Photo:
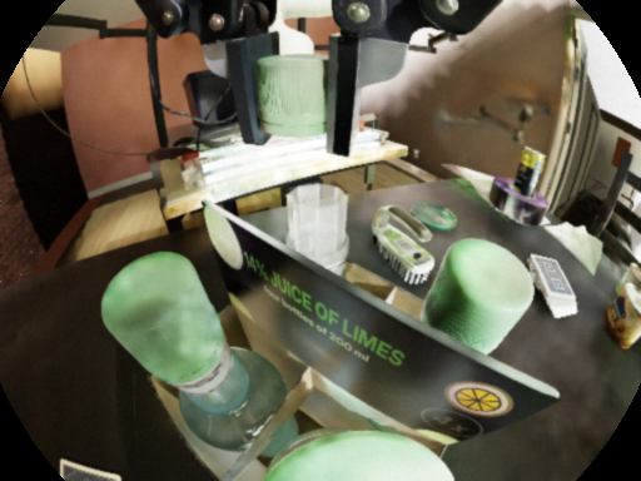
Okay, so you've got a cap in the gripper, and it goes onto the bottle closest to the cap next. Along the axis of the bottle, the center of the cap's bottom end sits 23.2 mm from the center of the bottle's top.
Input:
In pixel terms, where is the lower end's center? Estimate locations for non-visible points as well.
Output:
x=298, y=123
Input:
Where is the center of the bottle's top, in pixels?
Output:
x=316, y=195
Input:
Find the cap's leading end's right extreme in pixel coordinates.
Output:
x=335, y=123
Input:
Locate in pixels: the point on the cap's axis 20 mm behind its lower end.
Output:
x=298, y=65
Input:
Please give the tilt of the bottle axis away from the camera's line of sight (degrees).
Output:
64°
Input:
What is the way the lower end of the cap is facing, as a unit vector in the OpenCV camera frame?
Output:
[-0.03, 0.66, 0.75]
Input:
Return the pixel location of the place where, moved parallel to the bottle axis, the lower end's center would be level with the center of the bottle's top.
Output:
x=300, y=185
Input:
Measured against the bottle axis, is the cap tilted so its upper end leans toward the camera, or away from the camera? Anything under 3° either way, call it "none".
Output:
toward
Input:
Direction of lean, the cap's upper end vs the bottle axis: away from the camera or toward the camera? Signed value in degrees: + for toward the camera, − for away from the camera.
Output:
13
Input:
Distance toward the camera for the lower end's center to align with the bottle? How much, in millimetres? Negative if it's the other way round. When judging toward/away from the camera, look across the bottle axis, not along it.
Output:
9
